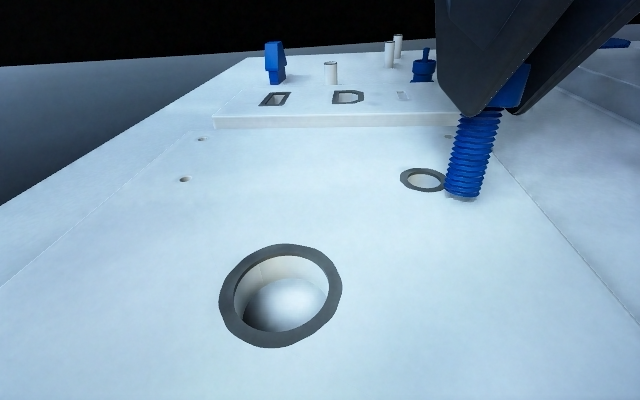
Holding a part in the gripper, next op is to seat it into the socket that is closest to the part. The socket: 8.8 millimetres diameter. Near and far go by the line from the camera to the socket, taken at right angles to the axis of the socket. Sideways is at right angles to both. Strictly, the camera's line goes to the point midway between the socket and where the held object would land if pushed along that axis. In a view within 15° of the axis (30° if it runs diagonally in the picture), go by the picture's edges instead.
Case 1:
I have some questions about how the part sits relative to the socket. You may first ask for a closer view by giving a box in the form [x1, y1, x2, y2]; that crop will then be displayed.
[380, 80, 580, 280]
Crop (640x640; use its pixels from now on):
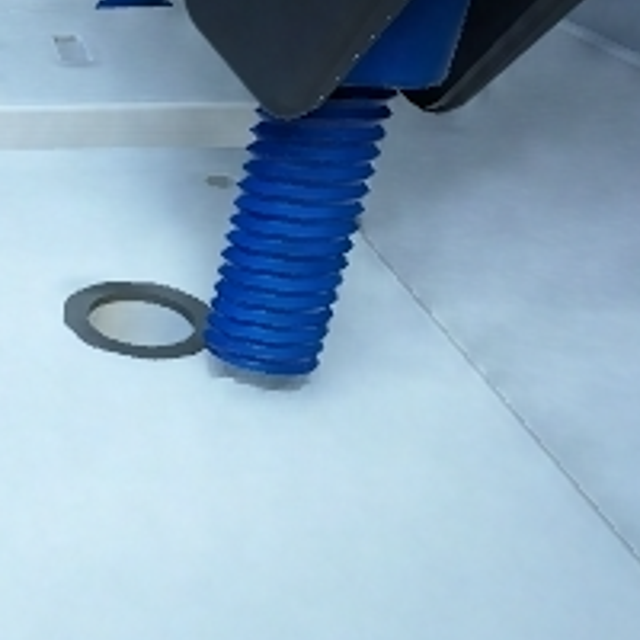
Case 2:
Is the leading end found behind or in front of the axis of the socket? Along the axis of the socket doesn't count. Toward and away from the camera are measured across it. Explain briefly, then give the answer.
Leading end at (258, 352), socket at (140, 318)
Gap along the axis ≈ 1.7 mm
Pushed straight in, it lands at (253, 371)
Its miss has a component of 33.5 px toward the viewer
Scale that way ≈ 6.46 px/mm
Offset = 33.5 / 6.46 = 5.2 mm
Answer: In front
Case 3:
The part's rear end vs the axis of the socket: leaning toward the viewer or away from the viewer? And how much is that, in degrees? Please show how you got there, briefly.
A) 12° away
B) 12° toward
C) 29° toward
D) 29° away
Leading end at (258, 352)
10 mm back along its center line: (291, 224)
If it were straight, that would be at (290, 233)
The difference has a component of 12.6 px away from the viewer
At about 5.98 px/mm, that's 12.6 / 5.98 = 2.1 mm
Its rear end leans asin(2.1 / 10) = 12° that way, so its leading end points toward the viewer
Answer: A
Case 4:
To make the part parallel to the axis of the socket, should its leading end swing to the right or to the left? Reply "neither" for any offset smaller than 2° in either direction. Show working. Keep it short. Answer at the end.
Leading end at (258, 352)
10 mm back along its center line: (291, 224)
If it were straight, that would be at (290, 233)
The difference has a component of 1.3 px to the right
At about 15.63 px/mm, that's 1.3 / 15.63 = 0.1 mm
Its rear end leans asin(0.1 / 10) = 1° that way, so its leading end points to the left
Answer: neither
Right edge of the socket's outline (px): (196, 327)
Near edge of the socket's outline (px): (132, 344)
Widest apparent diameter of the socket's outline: 109 px
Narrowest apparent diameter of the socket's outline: 53 px
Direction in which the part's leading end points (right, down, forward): [-0.04, 0.91, 0.41]
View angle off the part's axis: 71°
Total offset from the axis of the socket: 10.5 mm
